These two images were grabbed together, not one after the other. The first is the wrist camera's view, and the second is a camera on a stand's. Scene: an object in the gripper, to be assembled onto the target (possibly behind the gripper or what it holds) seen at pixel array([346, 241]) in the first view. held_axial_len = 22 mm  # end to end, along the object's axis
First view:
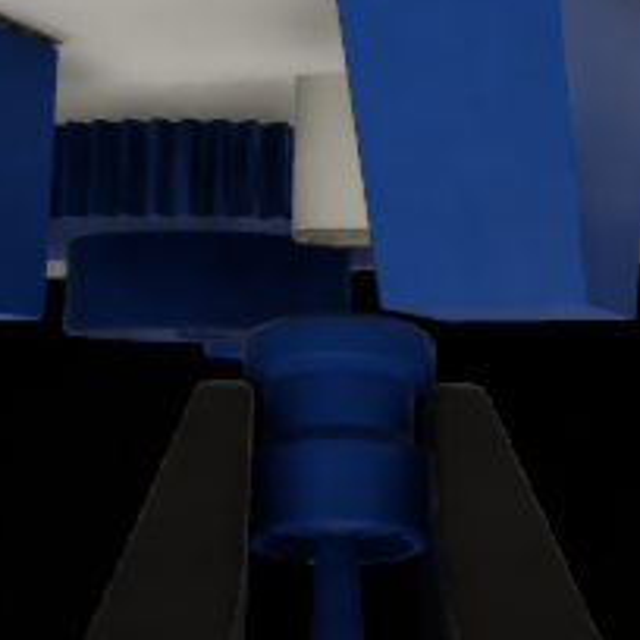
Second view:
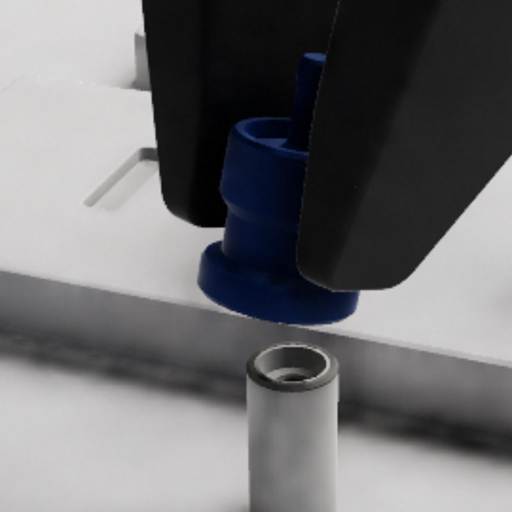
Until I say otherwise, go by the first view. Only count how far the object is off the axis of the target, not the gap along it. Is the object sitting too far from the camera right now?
Yes

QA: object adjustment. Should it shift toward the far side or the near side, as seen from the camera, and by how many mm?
Near side, 2 mm

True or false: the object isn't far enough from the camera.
False

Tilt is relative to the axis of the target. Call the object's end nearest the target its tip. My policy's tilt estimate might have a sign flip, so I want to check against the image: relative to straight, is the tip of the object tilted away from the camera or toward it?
The tip is tilted away from the camera.

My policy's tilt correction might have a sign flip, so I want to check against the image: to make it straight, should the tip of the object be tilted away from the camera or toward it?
The tip should be tilted toward the camera.

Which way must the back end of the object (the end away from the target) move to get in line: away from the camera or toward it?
Away from the camera
